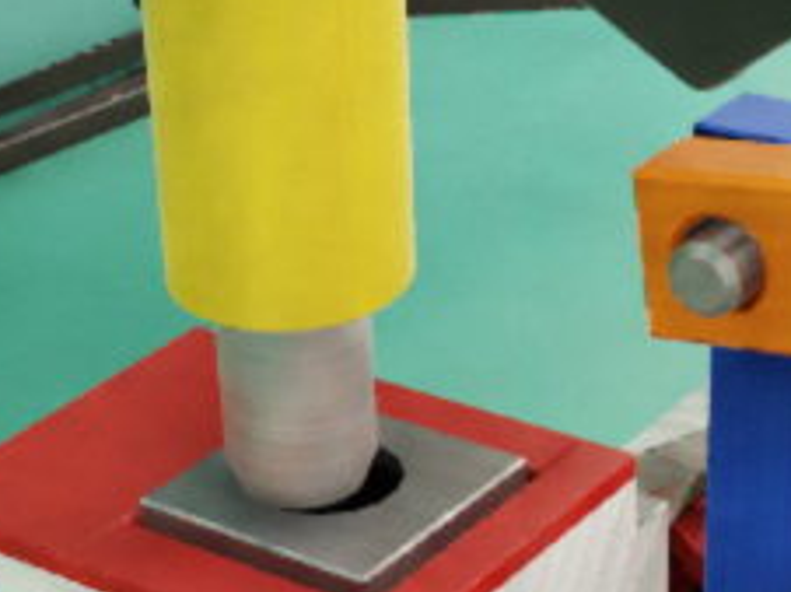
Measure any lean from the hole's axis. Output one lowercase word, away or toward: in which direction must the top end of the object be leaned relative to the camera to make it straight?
away

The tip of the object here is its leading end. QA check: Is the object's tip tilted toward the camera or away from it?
The tip is tilted 3° away from the camera.

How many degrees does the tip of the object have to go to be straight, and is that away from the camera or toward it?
3°, toward the camera

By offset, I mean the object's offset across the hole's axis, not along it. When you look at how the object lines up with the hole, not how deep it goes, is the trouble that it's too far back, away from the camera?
No

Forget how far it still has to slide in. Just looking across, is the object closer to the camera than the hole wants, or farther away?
closer

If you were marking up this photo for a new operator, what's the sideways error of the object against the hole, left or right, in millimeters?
Left, 2.1 mm
